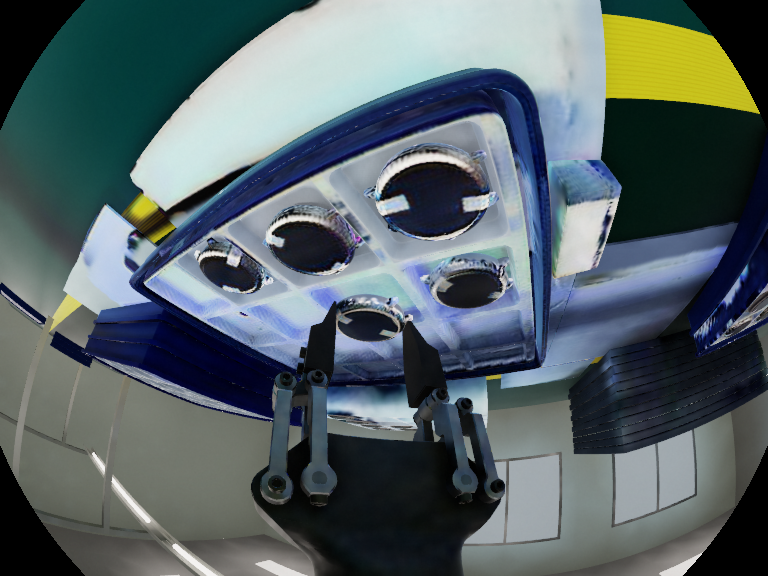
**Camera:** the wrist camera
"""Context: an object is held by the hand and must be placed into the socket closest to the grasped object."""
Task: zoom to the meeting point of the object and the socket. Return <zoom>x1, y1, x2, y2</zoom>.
<zoom>280, 170, 500, 390</zoom>
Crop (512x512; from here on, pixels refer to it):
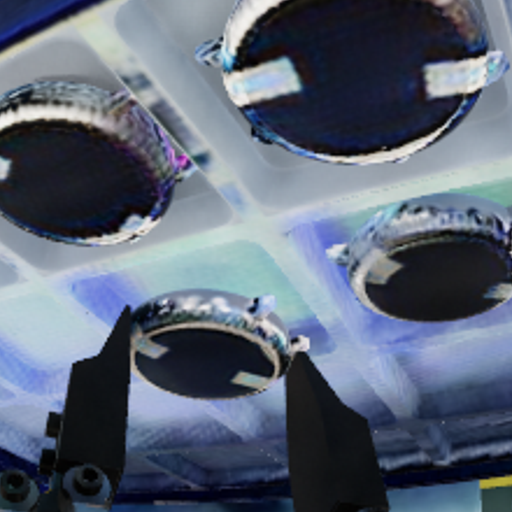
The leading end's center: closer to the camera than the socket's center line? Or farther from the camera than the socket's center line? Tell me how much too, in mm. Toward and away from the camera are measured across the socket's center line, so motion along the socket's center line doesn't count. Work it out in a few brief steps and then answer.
Leading end at (207, 329), socket at (207, 321)
Gap along the axis ≈ 2.2 mm
Pushed straight in, it lands at (208, 321)
Its miss has a component of 0.1 px farther from the camera
Scale that way ≈ 1.73 px/mm
Offset = 0.1 / 1.73 = 0.1 mm
Answer: Farther, 0.1 mm
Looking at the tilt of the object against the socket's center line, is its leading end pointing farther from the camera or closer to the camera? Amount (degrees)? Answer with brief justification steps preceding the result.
Leading end at (207, 329)
10 mm back along its center line: (205, 360)
If it were straight, that would be at (204, 362)
The difference has a component of 1.4 px closer to the camera
At about 1.59 px/mm, that's 1.4 / 1.59 = 0.9 mm
Its tail end leans asin(0.9 / 10) = 5° that way, so its leading end points farther from the camera
Answer: Farther, 5°
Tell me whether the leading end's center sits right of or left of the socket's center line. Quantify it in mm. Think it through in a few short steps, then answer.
Leading end at (207, 329), socket at (207, 321)
Gap along the axis ≈ 2.2 mm
Pushed straight in, it lands at (208, 321)
Its miss has a component of 1.5 px right
Scale that way ≈ 3.64 px/mm
Offset = 1.5 / 3.64 = 0.4 mm
Answer: Right, 0.4 mm
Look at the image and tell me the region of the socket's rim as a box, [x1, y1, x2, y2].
[55, 237, 344, 378]
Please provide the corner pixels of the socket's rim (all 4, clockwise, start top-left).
(55, 285), (255, 237), (344, 353), (174, 378)
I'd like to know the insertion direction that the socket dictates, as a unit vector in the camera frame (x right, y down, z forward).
[0.06, -0.84, 0.54]
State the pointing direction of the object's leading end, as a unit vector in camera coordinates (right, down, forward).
[0.04, -0.79, 0.61]
